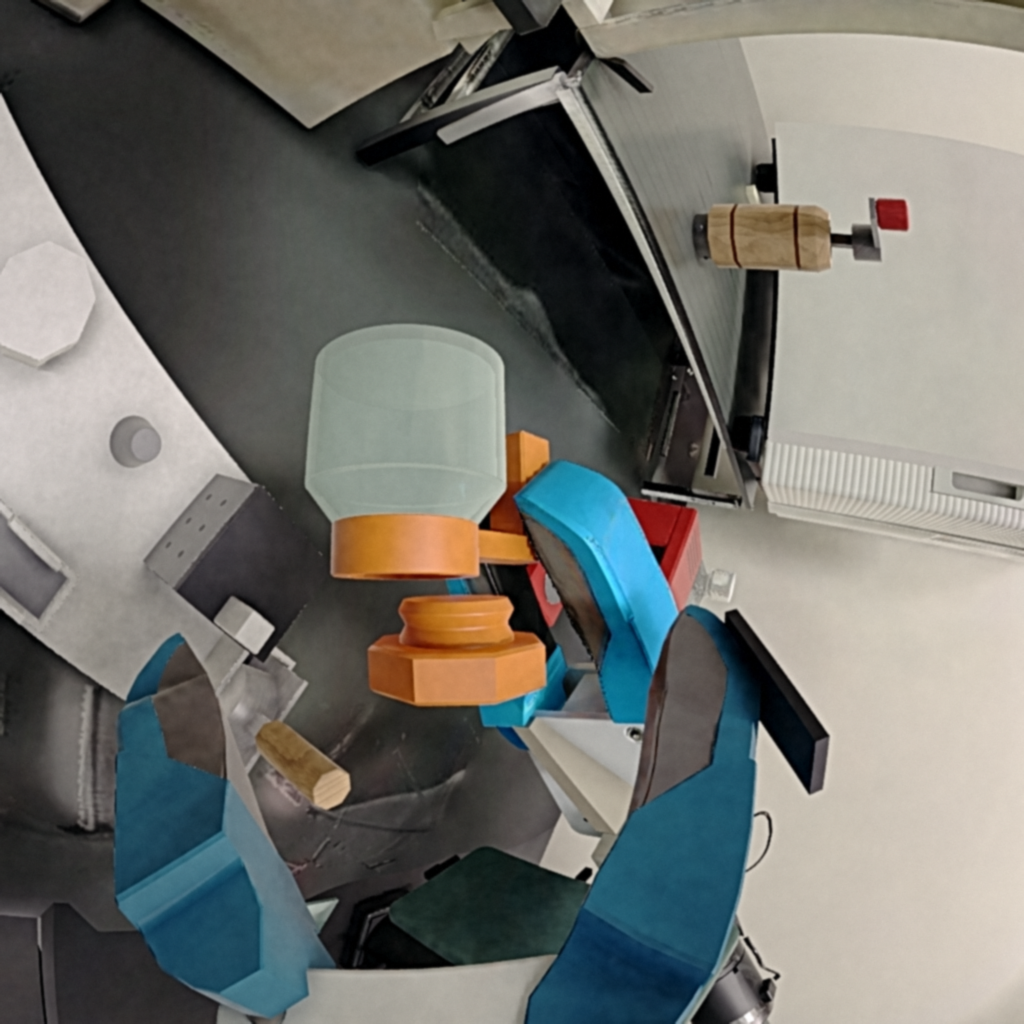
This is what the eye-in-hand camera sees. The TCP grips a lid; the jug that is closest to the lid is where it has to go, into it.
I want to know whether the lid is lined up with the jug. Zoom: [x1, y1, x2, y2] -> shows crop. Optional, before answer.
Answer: [330, 510, 660, 840]
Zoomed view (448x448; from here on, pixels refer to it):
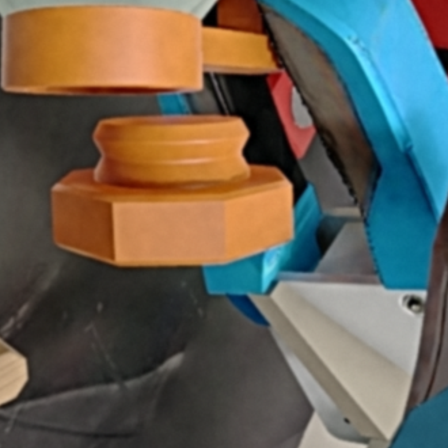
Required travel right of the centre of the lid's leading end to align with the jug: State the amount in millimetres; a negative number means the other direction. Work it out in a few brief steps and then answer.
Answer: Leading end at (170, 120), jug at (101, 90)
Gap along the axis ≈ 6.0 mm
Pushed straight in, it lands at (170, 89)
Its miss has a component of 68.1 px right
Scale that way ≈ 5.08 px/mm
Offset = 68.1 / 5.08 = 13.4 mm
Answer: -13.4
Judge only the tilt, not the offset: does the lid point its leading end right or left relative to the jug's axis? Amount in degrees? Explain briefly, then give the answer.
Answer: Leading end at (170, 120)
20 mm back along its center line: (173, 221)
If it were straight, that would be at (172, 222)
The difference has a component of 1.3 px right
At about 5.15 px/mm, that's 1.3 / 5.15 = 0.3 mm
Its back end leans asin(0.3 / 20) = 1° that way, so its leading end points left
Answer: 1° left
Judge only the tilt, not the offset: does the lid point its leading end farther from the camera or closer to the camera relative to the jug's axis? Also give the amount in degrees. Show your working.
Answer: Leading end at (170, 120)
20 mm back along its center line: (173, 221)
If it were straight, that would be at (172, 222)
The difference has a component of 1.1 px farther from the camera
At about 0.77 px/mm, that's 1.1 / 0.77 = 1.4 mm
Its back end leans asin(1.4 / 20) = 4° that way, so its leading end points closer to the camera
Answer: 4° closer
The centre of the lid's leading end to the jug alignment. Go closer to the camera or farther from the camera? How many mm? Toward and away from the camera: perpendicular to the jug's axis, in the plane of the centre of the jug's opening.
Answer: Unclear from this view: somewhere between 4.0 mm closer and 13.0 mm farther. I'd look again from closer, or from another side.
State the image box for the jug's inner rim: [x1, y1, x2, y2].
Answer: [23, 86, 180, 93]
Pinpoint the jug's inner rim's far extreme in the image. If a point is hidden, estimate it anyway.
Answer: (105, 93)
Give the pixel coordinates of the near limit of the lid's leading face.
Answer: (174, 125)
